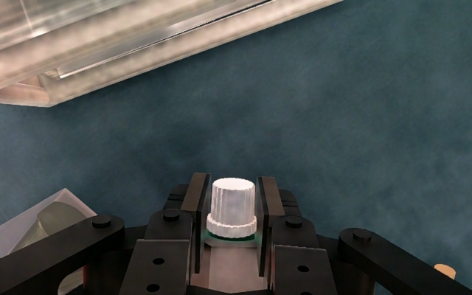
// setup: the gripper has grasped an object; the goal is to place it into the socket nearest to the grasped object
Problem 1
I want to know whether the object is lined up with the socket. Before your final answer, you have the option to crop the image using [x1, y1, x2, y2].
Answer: [170, 160, 290, 280]
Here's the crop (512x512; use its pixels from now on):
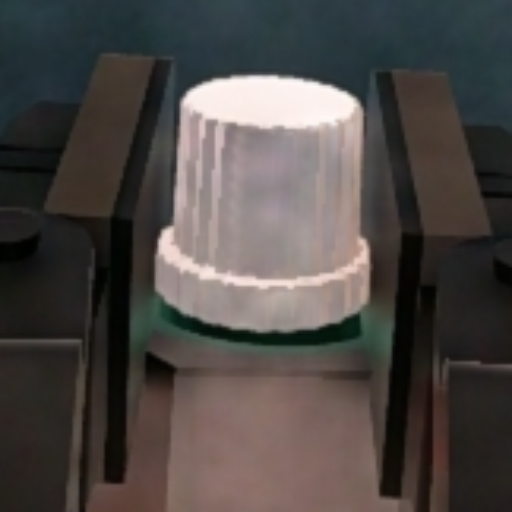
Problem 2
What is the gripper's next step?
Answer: Swing the object's back end 7.6° away from the viewer, pivoting on its leading end. Move the object 1 mm to the right and 5 mm away from the viewer. Then guide it straight in.
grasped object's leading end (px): [262, 288]
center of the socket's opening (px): [267, 310]
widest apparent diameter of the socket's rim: 226 px
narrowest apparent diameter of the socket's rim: 65 px
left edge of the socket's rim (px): [154, 303]
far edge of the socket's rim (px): [269, 280]
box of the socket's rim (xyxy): [154, 279, 380, 346]
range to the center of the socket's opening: 15.8 cm
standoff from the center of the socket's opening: 4 mm
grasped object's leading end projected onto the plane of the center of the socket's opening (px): [259, 327]
